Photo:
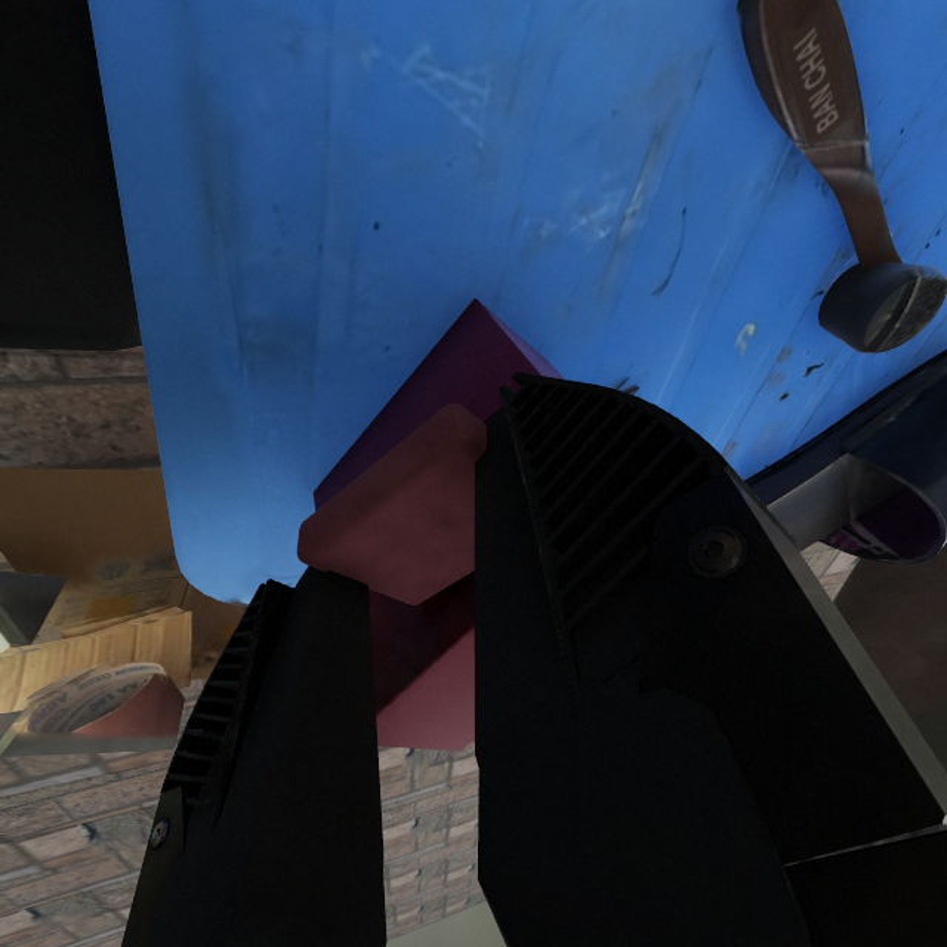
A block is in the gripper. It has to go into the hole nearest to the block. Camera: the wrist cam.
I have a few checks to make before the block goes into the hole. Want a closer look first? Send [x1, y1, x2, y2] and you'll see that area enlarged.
[230, 350, 650, 770]
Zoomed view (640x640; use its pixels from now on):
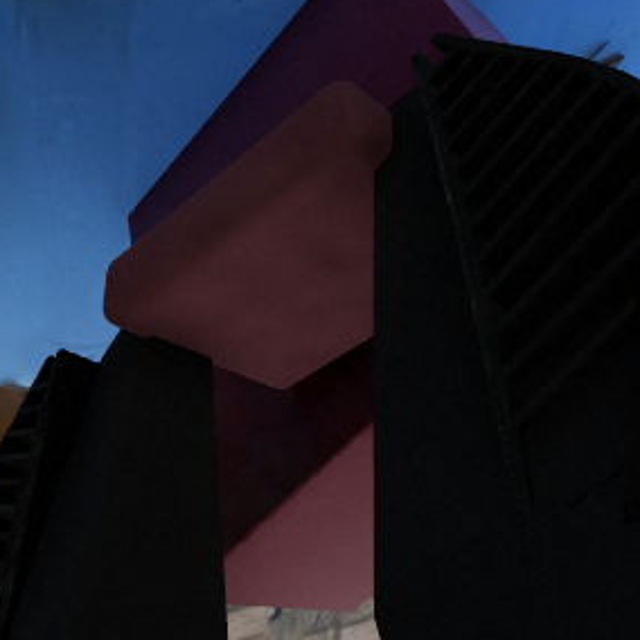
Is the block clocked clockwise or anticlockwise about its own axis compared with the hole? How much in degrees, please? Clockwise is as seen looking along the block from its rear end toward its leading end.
12 degrees clockwise
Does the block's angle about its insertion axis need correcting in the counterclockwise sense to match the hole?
Yes.
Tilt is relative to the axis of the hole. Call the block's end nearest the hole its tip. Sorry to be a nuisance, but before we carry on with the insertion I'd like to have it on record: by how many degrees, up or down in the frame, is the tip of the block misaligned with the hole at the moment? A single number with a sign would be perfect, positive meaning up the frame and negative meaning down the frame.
-4°
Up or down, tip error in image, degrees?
Down 4°
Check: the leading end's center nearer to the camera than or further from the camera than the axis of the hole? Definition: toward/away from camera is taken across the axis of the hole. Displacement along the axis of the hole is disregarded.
nearer
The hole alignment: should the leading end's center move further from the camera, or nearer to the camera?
further
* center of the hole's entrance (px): (391, 284)
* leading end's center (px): (388, 301)
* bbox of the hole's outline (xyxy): [280, 144, 528, 421]
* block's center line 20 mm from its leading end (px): (302, 254)
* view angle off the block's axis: 47 degrees
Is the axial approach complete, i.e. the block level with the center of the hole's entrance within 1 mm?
no
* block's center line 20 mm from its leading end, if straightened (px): (299, 262)
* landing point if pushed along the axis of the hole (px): (412, 312)
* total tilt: 4 degrees
